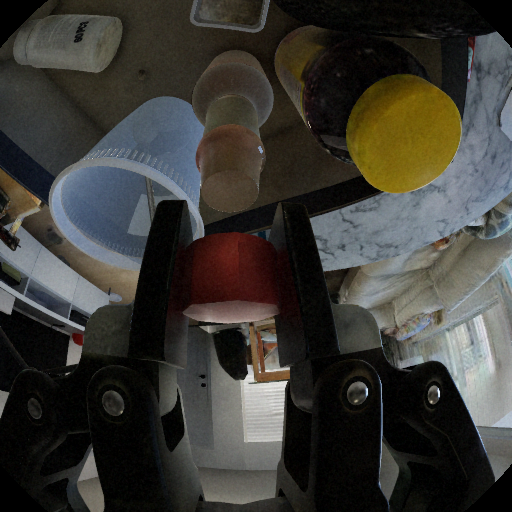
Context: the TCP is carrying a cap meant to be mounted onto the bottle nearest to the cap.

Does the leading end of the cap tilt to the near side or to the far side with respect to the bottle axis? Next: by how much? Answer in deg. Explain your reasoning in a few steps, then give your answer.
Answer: If it were straight, the cap would be seen about 59° from end-on
It's seen about 63° from end-on
Its tail end leans 63 - 59 = 4° to the far side, so its leading end points to the near side
=> Near side, 4 degrees
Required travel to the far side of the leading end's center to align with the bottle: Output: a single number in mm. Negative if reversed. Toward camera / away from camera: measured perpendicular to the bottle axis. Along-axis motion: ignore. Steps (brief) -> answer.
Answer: Leading end at (230, 258), bottle at (229, 193)
Gap along the axis ≈ 22.7 mm
Pushed straight on, it lands at (230, 197)
Its miss has a component of 4.2 px to the far side
Scale that way ≈ 2.31 px/mm
Offset = 4.2 / 2.31 = 1.8 mm
=> -1.8
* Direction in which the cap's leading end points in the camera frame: [-0.06, -0.89, 0.45]
